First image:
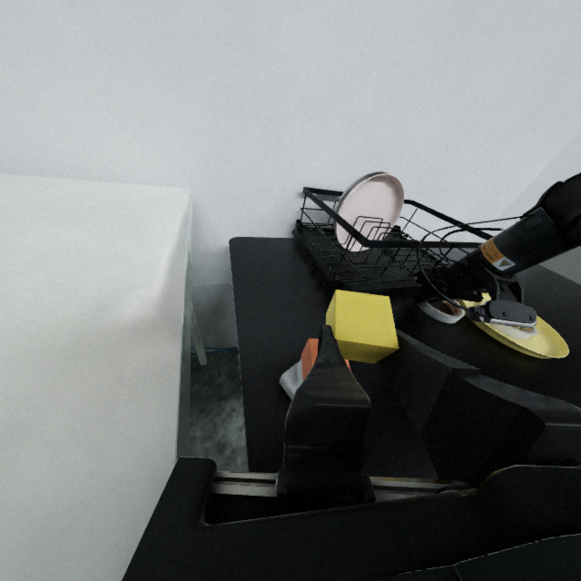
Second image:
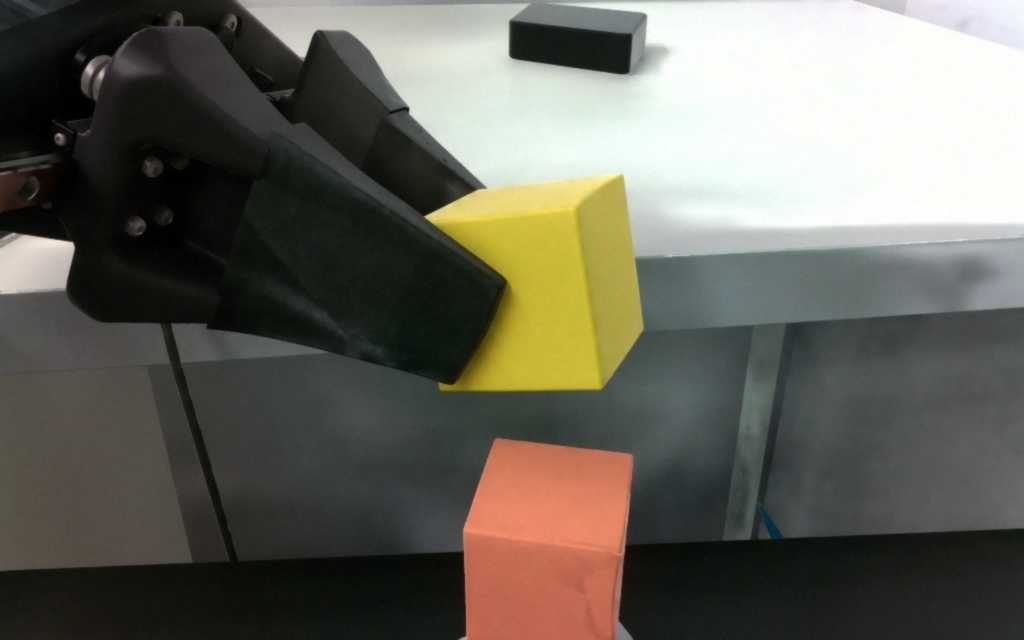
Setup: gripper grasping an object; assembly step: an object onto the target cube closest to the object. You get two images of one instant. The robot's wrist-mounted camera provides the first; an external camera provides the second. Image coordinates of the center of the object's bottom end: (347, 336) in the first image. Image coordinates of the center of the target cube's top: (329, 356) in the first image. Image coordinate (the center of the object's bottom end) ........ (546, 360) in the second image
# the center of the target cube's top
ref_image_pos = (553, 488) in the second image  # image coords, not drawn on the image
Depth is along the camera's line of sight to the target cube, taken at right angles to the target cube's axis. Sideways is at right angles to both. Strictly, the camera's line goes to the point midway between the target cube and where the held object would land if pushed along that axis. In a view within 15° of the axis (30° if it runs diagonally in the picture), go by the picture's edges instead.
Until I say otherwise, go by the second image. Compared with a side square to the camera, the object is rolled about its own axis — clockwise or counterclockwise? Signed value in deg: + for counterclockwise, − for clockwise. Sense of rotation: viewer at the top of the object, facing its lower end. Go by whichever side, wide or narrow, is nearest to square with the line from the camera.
-22

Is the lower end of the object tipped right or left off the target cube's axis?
Right

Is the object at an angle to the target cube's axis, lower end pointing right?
Yes

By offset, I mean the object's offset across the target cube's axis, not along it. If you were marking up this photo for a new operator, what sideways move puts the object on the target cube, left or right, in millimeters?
Right, 2 mm

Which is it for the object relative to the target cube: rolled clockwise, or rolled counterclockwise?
Clockwise

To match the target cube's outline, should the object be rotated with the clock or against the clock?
against

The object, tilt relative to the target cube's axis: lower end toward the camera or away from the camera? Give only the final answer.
Toward

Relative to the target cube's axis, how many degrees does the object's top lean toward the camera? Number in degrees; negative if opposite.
-12

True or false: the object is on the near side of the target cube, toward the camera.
True

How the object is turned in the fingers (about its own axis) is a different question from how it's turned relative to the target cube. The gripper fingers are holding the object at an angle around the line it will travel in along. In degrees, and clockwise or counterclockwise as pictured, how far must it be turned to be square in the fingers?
7 degrees, counterclockwise

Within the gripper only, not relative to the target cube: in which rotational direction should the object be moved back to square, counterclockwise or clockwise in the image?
Counterclockwise
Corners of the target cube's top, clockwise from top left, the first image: (308, 337), (342, 339), (353, 377), (313, 375)
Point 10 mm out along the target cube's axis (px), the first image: (333, 350)
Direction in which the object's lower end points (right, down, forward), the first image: [0.00, 0.57, 0.82]
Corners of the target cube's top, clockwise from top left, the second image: (493, 436), (634, 452), (624, 552), (461, 530)
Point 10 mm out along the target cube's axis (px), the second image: (554, 454)
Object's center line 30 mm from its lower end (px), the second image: (524, 220)
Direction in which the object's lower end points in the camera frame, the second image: [0.16, 0.95, 0.28]
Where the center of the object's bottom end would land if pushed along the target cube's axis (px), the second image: (542, 493)
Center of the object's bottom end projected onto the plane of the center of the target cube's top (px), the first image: (332, 358)

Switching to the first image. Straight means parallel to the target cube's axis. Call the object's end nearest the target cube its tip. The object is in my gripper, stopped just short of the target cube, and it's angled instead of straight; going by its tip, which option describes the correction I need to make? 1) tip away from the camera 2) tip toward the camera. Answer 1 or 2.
2

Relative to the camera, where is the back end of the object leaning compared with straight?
Toward the camera
